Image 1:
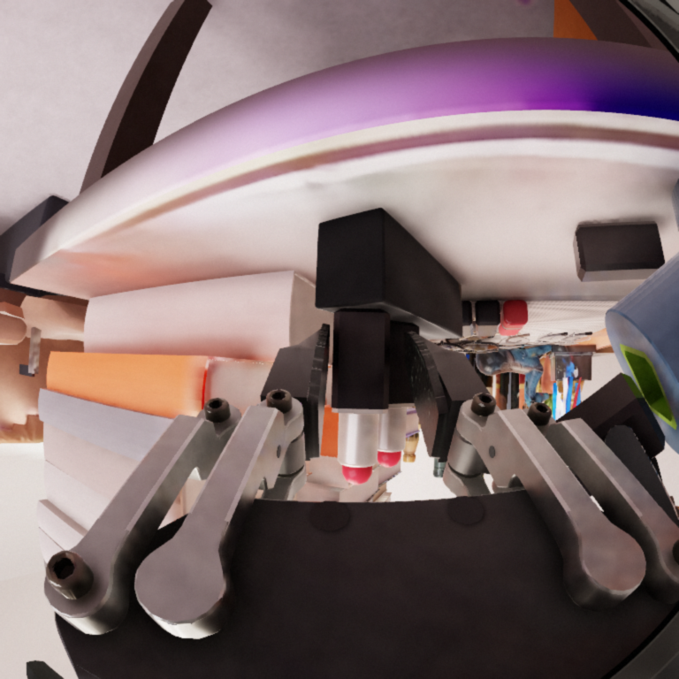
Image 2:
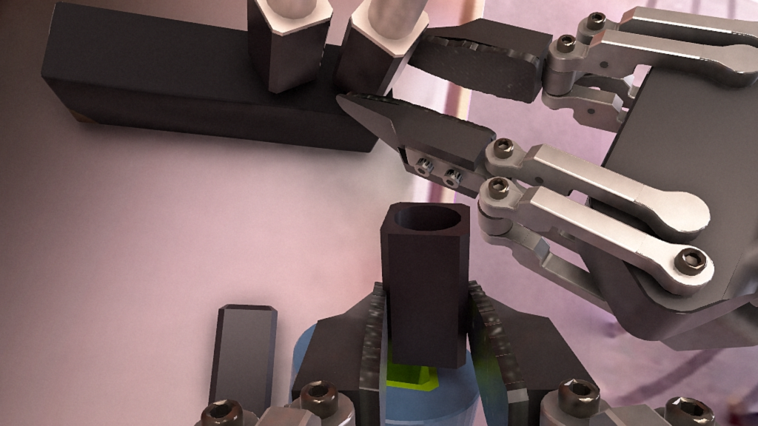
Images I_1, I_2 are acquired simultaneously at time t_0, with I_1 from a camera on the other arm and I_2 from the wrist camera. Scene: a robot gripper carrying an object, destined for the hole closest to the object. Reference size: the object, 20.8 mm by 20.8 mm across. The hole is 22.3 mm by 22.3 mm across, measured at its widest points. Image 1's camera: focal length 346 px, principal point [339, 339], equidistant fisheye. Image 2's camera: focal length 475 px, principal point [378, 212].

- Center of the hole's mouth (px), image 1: [648, 384]
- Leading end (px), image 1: [648, 406]
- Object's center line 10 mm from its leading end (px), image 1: [621, 426]
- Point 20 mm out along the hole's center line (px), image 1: [597, 420]
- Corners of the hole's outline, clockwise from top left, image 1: [622, 349], [647, 359], [674, 424], [647, 404]
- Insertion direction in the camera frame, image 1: [0.73, -0.55, -0.41]
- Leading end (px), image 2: [427, 346]
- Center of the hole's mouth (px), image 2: [388, 356]
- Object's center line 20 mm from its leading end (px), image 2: [427, 283]
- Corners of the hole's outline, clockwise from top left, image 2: [352, 331], [424, 341], [430, 386], [345, 374]
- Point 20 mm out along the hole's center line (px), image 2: [398, 292]
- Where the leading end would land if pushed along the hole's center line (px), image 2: [424, 363]
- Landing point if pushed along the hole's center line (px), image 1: [662, 395]

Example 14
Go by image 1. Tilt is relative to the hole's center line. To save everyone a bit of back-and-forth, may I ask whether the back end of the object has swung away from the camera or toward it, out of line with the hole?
Away

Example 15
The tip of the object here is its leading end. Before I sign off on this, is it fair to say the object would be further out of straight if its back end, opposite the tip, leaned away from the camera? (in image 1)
Yes

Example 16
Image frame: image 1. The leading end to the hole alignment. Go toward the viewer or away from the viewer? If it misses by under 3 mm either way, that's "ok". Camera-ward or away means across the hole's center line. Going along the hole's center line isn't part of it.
Away

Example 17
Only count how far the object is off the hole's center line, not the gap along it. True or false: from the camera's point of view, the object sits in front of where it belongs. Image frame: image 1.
True

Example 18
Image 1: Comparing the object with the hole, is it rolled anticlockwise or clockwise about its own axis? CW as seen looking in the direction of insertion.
Clockwise

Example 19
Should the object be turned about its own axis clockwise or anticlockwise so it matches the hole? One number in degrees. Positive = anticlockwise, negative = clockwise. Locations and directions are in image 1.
8

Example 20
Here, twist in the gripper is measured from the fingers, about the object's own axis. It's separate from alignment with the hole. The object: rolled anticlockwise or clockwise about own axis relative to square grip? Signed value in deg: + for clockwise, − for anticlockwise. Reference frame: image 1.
8

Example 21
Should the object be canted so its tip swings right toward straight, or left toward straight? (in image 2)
Left

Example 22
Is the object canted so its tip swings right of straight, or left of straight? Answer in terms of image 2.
Right

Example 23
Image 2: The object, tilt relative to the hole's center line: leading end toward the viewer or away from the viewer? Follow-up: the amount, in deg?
8 degrees away
